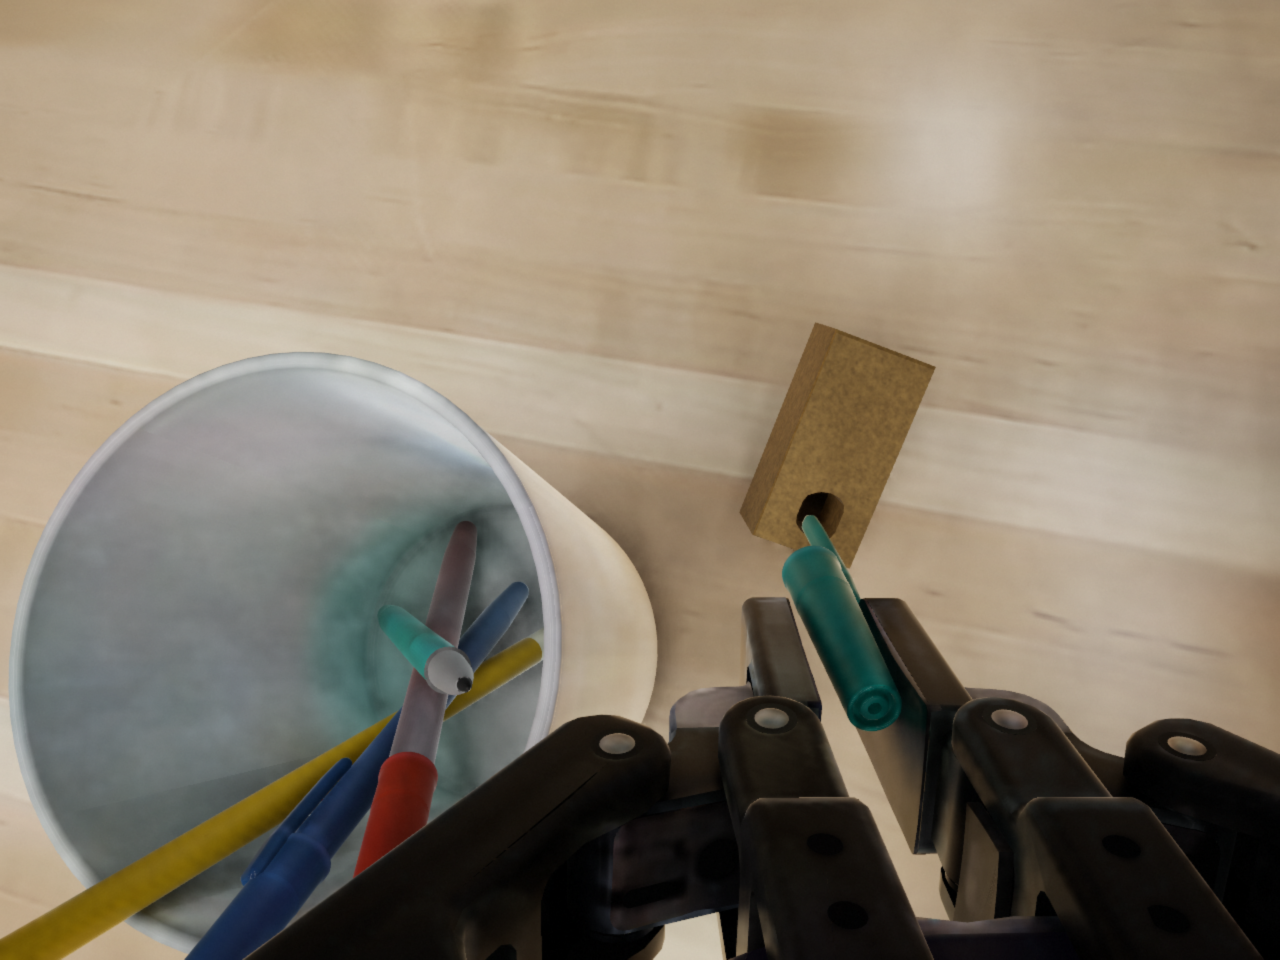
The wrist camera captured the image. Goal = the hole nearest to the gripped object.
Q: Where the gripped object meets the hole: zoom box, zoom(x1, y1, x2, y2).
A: zoom(700, 410, 900, 610)
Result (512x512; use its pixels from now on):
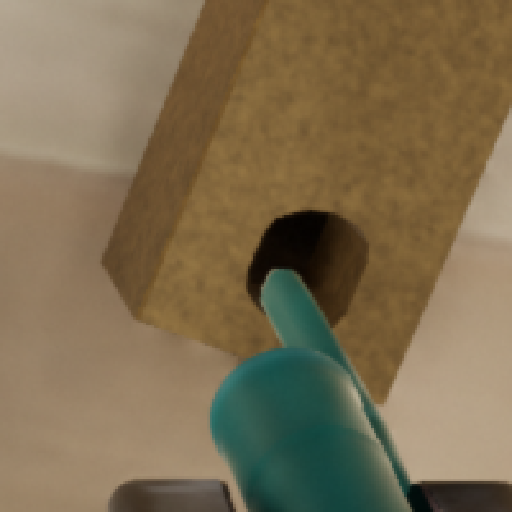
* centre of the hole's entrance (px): x=306, y=269
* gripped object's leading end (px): x=276, y=283
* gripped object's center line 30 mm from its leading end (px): x=376, y=487
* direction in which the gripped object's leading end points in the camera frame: [-0.06, -0.40, 0.92]

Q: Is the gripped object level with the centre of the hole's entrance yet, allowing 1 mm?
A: no
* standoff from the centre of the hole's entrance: 12.8 mm
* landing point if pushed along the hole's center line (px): x=242, y=241
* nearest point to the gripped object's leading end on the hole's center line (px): x=344, y=313

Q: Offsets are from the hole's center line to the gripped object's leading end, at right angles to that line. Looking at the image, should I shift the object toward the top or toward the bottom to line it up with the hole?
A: Shift it toward the bottom of the image.

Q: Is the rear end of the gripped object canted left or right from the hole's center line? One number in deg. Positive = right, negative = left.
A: 1

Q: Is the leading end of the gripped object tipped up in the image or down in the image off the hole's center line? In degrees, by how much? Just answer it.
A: up, 11°

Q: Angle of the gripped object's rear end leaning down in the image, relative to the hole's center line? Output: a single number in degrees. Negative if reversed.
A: 11

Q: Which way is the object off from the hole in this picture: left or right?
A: left
